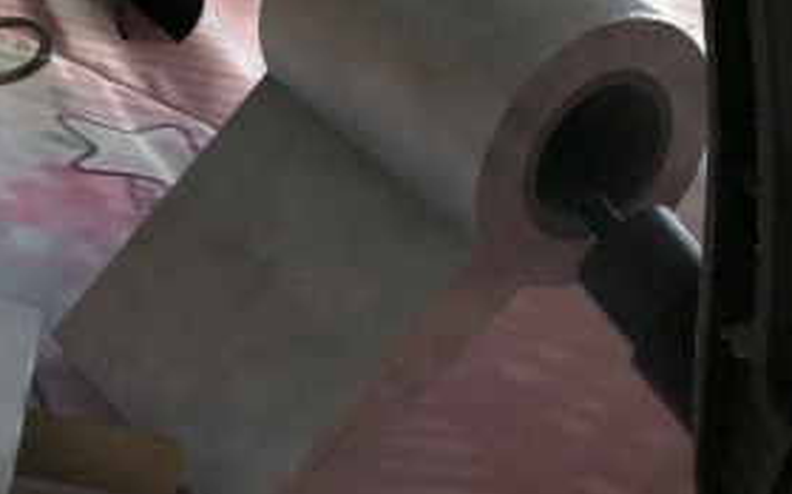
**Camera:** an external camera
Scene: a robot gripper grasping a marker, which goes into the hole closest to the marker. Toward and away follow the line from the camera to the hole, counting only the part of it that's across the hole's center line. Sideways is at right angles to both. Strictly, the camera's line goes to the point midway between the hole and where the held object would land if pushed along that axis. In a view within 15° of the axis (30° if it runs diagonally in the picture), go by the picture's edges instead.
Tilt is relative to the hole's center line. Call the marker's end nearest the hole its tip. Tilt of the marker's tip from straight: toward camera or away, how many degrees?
Toward, 12°
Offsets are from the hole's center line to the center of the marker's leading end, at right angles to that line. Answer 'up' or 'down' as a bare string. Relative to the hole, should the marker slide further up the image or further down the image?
up
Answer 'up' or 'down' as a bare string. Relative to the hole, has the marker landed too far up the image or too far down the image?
down
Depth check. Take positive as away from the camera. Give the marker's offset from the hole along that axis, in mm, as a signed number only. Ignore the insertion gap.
-1.2
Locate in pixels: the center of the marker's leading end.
(581, 196)
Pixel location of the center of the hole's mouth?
(600, 156)
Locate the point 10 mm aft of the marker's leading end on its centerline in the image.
(640, 266)
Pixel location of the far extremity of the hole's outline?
(640, 186)
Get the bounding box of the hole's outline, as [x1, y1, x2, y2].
[536, 84, 661, 226]
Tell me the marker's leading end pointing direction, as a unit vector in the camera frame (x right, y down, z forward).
[-0.60, -0.68, 0.43]
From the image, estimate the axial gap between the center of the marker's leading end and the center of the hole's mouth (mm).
2.2
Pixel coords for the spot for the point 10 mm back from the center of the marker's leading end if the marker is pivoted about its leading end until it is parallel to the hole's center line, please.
(644, 244)
